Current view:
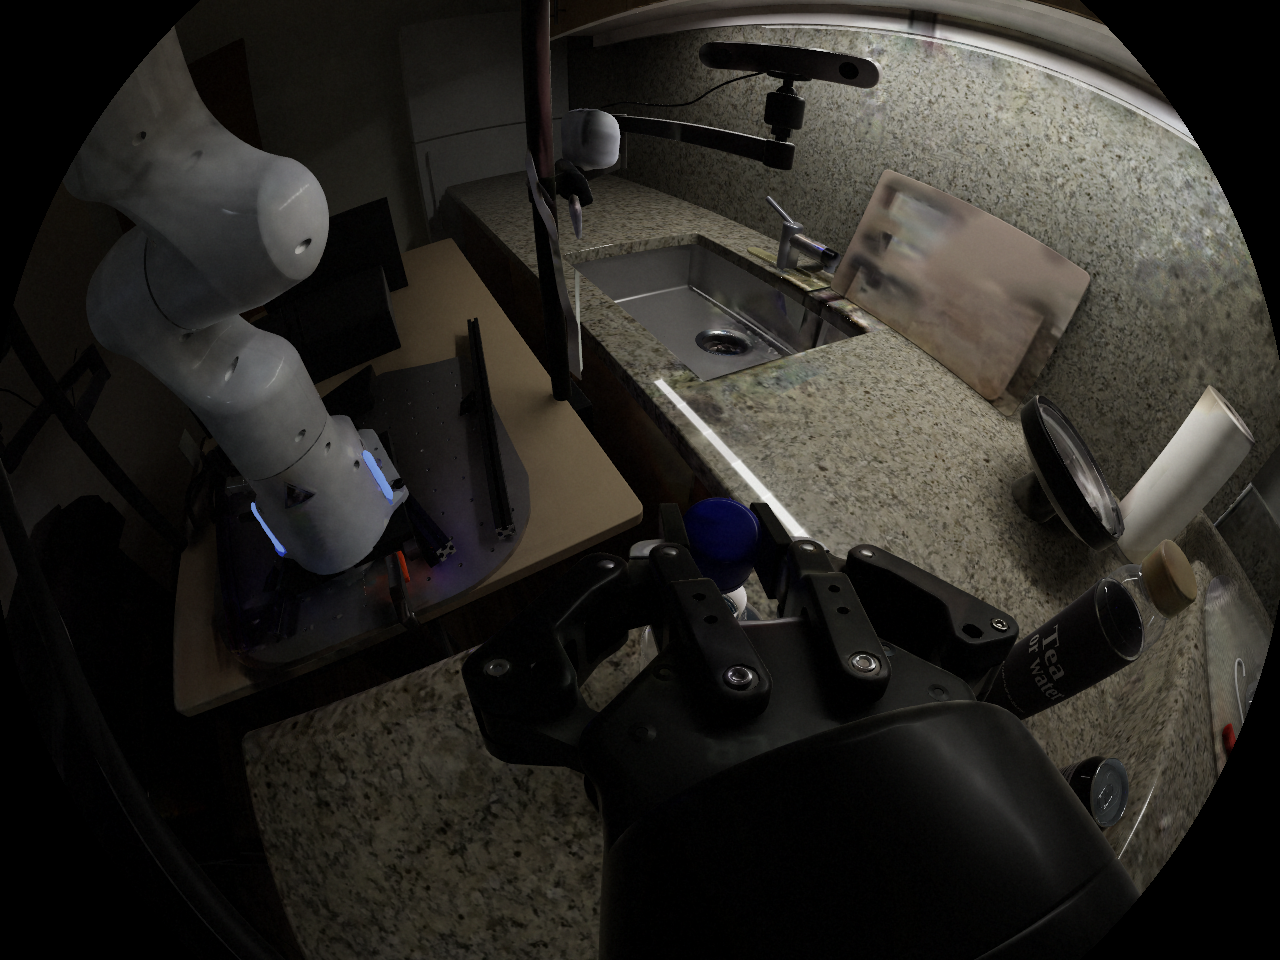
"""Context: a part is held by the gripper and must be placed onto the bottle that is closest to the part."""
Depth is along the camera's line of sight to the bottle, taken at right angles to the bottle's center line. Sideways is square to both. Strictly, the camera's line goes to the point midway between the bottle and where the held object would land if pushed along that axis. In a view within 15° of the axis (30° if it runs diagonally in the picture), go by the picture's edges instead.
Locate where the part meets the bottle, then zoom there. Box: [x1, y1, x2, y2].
[600, 480, 760, 640]
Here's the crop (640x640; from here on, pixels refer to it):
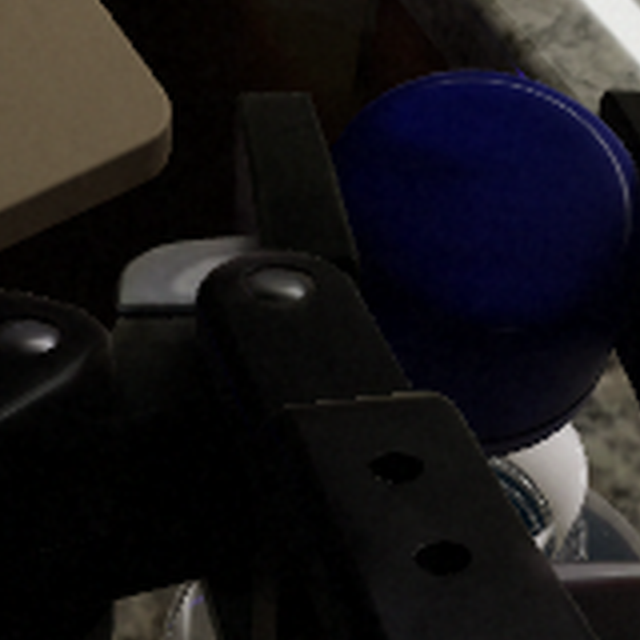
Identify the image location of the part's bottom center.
[456, 321]
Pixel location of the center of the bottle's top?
[479, 466]
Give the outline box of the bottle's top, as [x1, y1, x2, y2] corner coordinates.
[370, 371, 585, 567]
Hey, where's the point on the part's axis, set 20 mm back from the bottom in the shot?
[483, 210]
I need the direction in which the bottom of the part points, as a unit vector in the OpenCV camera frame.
[0.01, 0.64, 0.77]
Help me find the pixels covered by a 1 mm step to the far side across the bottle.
7.7
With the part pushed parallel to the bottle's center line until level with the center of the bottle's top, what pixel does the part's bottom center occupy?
[411, 471]
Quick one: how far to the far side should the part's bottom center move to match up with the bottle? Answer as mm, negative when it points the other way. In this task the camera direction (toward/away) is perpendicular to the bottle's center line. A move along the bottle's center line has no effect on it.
3.2
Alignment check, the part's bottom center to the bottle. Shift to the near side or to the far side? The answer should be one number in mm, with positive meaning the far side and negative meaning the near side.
3.2
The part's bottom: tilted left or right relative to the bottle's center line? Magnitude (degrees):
right, 1°
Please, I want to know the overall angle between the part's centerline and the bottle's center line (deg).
2°
